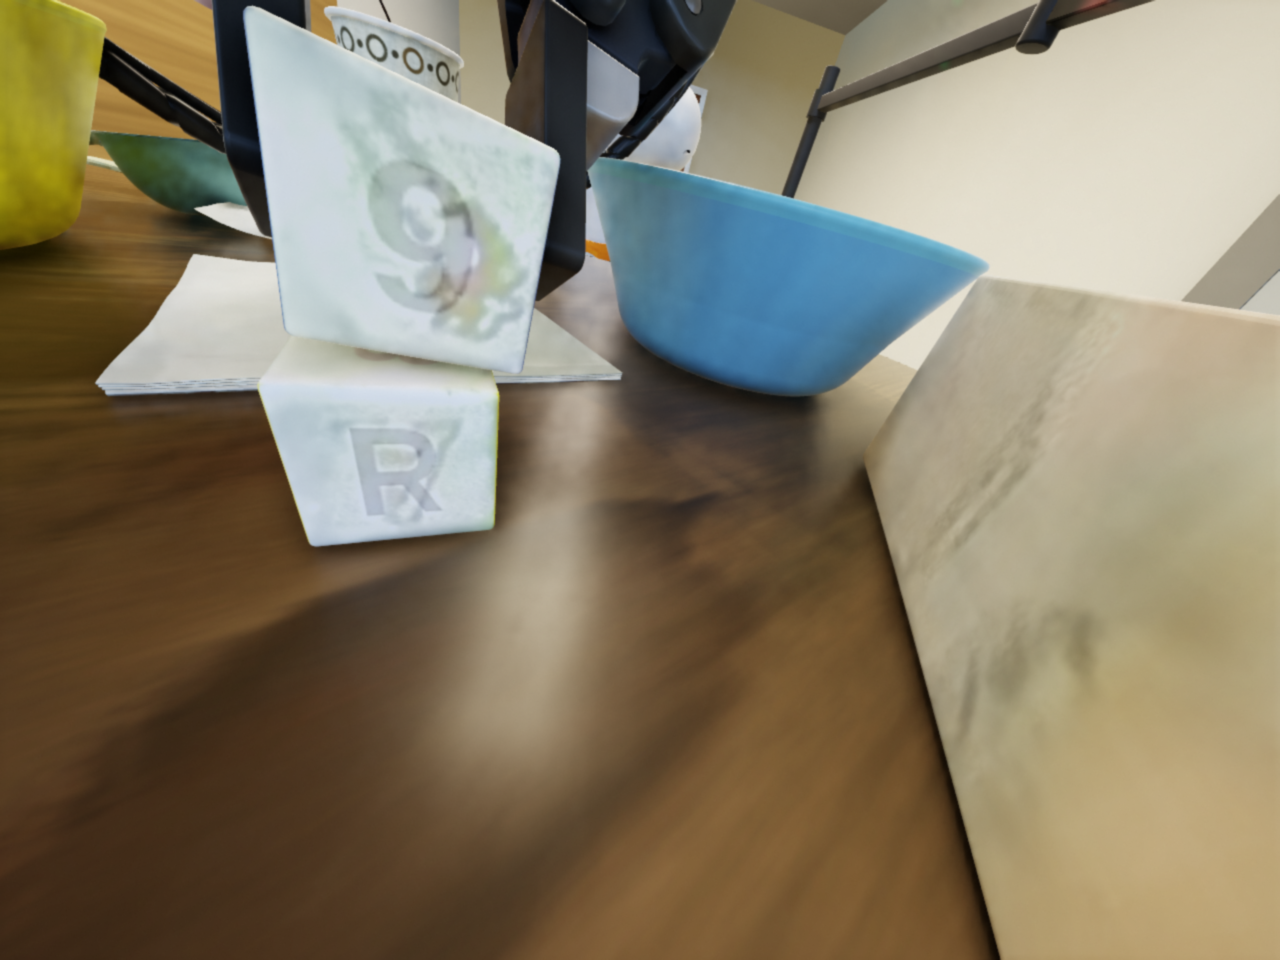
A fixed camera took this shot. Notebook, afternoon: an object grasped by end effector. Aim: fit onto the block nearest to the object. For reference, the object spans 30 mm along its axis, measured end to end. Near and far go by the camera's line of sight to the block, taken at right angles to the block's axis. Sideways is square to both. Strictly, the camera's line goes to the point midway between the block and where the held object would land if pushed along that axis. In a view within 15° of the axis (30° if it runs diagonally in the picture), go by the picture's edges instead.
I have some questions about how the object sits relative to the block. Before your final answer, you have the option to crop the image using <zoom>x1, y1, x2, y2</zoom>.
<zoom>190, 70, 650, 530</zoom>
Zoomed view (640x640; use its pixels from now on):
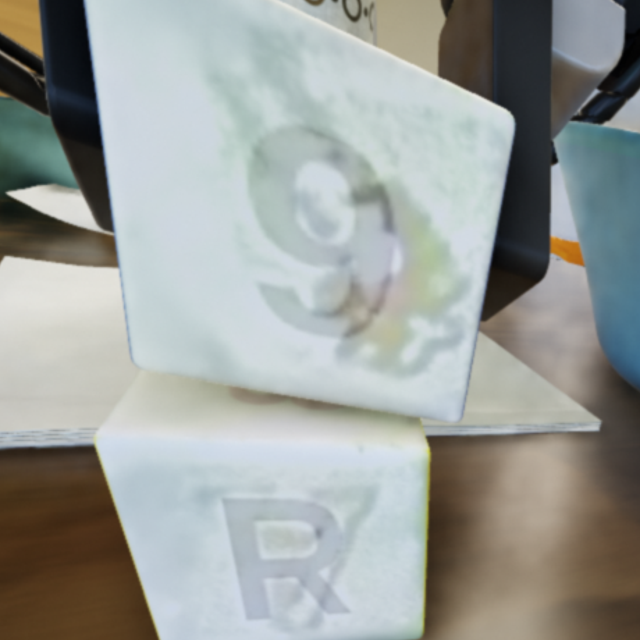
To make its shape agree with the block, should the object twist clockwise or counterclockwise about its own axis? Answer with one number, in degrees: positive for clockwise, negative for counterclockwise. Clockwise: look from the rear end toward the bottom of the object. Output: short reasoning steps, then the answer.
Across its bottom, its midline runs from (166, 327) to (445, 385)
Matched to the block, that would run from (165, 328) to (445, 384)
So it's rolled about 1° clockwise
=> -1
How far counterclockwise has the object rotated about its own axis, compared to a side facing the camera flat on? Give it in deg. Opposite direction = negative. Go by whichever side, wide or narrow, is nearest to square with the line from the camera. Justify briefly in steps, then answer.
Across its bottom, its midline runs from (166, 327) to (445, 385)
Square to the camera, that would run from (165, 328) to (445, 385)
So it's rolled about 0°
=> 0
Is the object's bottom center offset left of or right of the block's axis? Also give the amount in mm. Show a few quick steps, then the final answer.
Bottom at (321, 359), block at (285, 389)
Gap along the axis ≈ 2.6 mm
Pushed straight on, it lands at (323, 380)
Its miss has a component of 39.0 px right
Scale that way ≈ 9.39 px/mm
Offset = 39.0 / 9.39 = 4.2 mm
=> Right, 4.2 mm
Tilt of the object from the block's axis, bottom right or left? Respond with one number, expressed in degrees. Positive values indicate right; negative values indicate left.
-7
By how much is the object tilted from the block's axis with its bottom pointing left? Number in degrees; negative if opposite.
7
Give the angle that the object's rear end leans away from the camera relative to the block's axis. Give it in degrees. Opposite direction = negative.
1
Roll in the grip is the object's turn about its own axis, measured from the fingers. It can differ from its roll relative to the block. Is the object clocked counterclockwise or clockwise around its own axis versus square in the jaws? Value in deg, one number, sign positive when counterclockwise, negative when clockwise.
-8
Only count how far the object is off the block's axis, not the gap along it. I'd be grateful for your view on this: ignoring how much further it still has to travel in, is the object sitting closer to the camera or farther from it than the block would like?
farther
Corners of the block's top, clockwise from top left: (155, 337), (405, 361), (431, 448), (82, 437)
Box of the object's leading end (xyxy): [128, 296, 463, 429]
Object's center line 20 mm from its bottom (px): (329, 171)
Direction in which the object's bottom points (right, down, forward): [-0.32, 0.81, 0.49]
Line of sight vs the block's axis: 69°
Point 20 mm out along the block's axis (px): (257, 188)
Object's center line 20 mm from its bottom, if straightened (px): (301, 163)
